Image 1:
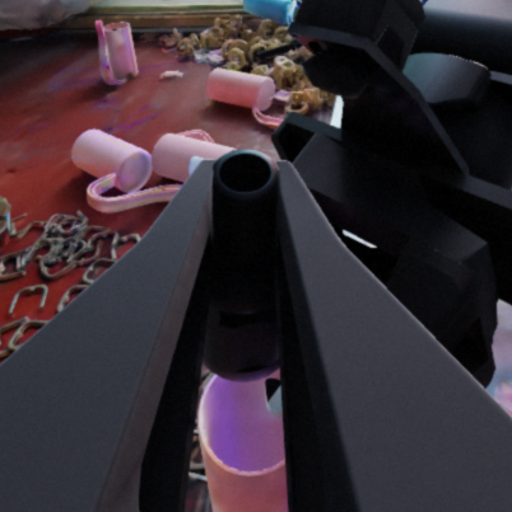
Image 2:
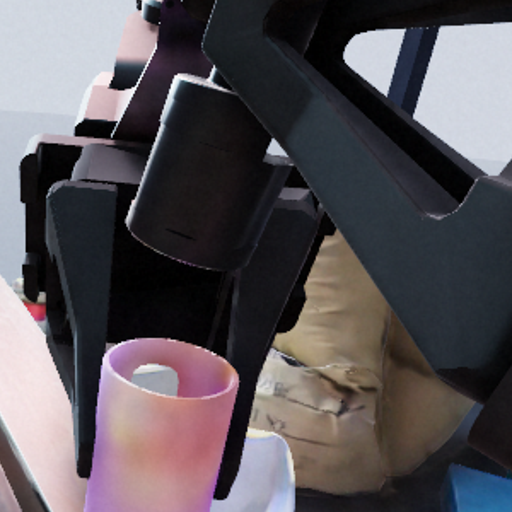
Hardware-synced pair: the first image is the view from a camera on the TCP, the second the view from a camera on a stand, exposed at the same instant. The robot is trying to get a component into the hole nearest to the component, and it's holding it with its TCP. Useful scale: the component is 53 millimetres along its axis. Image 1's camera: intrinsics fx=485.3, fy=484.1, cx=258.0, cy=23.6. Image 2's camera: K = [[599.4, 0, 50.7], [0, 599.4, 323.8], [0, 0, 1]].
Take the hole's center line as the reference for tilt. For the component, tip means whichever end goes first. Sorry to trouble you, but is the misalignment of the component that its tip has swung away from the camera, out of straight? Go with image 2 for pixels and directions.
Yes
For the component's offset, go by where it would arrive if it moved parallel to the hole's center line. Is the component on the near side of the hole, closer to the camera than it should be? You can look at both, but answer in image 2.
No
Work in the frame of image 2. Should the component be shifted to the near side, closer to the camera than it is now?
Yes
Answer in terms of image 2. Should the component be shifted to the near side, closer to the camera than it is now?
Yes
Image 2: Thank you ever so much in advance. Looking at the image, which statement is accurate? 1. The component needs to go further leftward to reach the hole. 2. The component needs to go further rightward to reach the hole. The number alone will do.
2
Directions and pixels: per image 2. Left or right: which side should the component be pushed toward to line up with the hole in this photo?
right
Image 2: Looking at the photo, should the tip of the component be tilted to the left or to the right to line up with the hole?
To the right.
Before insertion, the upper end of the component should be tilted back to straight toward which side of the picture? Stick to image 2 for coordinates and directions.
Left
